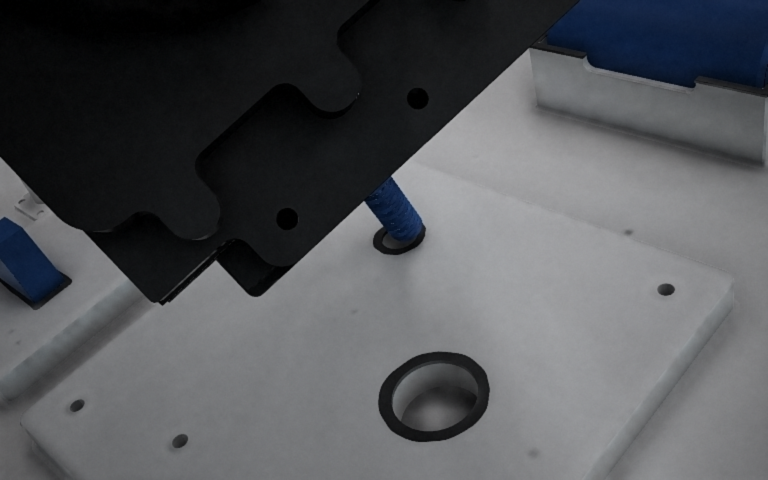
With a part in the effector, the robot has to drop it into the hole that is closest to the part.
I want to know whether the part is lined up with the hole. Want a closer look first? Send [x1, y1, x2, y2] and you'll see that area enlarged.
[310, 130, 460, 280]
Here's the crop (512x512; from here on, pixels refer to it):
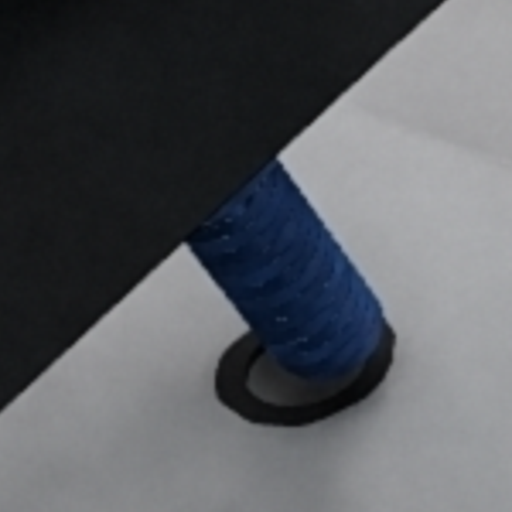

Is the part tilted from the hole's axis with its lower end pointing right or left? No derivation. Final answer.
right

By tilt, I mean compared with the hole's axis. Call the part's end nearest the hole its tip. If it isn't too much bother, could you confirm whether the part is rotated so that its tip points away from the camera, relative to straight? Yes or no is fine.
Yes

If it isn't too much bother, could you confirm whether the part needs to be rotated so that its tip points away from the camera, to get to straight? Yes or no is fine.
No

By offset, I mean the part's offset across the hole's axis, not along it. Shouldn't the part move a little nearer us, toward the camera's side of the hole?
No

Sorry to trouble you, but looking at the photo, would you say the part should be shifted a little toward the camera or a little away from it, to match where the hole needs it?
away

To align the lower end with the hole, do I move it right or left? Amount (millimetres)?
left, 2.2 mm

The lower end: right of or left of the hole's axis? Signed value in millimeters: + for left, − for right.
-2.2

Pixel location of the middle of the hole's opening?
[305, 362]

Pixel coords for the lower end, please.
[330, 334]

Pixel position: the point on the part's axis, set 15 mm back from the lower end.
[231, 205]

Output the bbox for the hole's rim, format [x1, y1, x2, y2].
[244, 320, 367, 406]

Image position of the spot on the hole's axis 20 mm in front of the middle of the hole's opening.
[236, 137]

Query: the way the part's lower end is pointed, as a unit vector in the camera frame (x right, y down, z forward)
[0.44, 0.55, 0.71]

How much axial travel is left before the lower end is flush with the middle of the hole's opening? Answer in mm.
3.5 mm
